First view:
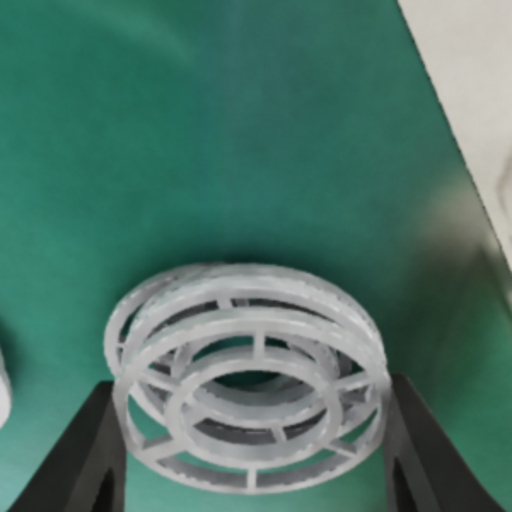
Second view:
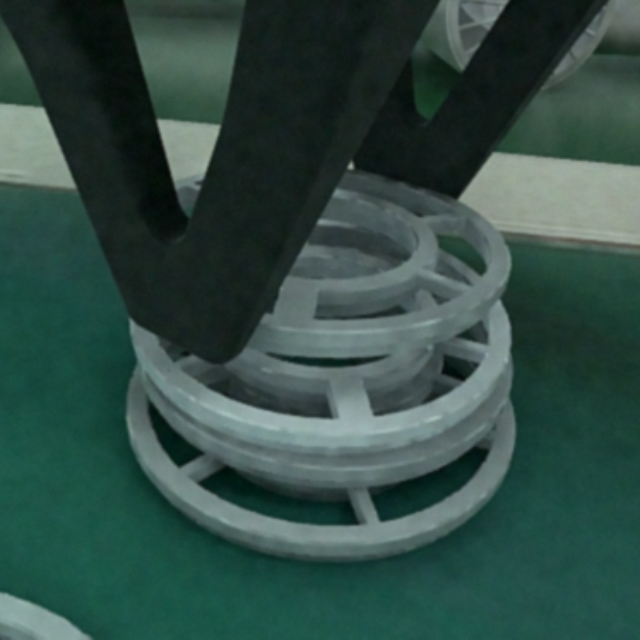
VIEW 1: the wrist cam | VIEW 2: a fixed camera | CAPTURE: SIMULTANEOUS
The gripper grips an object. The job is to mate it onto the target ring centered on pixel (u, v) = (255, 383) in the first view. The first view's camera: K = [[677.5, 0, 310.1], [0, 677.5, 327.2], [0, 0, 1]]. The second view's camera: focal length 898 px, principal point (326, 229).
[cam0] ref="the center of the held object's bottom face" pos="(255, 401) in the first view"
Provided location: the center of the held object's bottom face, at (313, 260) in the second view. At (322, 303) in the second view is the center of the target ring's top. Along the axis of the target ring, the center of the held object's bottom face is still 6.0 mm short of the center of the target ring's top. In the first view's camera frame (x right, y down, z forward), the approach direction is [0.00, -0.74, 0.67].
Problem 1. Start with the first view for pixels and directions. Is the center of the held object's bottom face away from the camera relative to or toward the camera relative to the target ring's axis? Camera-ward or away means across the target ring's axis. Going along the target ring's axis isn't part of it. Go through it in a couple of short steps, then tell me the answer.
The first view: leading end at (255, 401), target ring at (255, 383)
The second view: leading end at (313, 260), target ring at (322, 303)
Let g be the gap along the axis, d the offset away from the first view's camera, and s the offset to the right in the first view
s ≈ 0.2 mm
In the first view it looks 3.4 mm out along the axis: 0.8 g + 0.61 d = 3.4
In the second view it looks 5.8 mm out along the axis: 0.84 g - 0.31 d + 0.45 s = 5.8
Solving: g = 6.0 mm, d = -2.3 mm
=> Toward

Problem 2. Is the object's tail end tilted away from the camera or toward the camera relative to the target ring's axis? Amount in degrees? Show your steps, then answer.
Leading end at (255, 401)
10 mm back along its center line: (255, 444)
If it were straight, that would be at (251, 446)
The difference has a component of 1.6 px toward the camera
At about 2.99 px/mm, that's 1.6 / 2.99 = 0.5 mm
Its tail end leans asin(0.5 / 10) = 3° that way, so its leading end points away from the camera
=> Toward, 3 degrees

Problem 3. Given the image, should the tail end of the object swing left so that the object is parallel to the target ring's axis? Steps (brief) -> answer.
Leading end at (255, 401)
10 mm back along its center line: (255, 444)
If it were straight, that would be at (251, 446)
The difference has a component of 3.0 px right
At about 5.55 px/mm, that's 3.0 / 5.55 = 0.5 mm
Its tail end leans asin(0.5 / 10) = 3° that way, so its leading end points left
=> Yes
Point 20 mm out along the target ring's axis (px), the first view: (249, 472)
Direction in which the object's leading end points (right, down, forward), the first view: [-0.06, -0.71, 0.70]
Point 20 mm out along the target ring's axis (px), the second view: (334, 174)
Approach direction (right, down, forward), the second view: [-0.08, 0.88, 0.48]
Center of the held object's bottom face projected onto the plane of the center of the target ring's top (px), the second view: (310, 296)
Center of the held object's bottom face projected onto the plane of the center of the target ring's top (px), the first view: (256, 376)
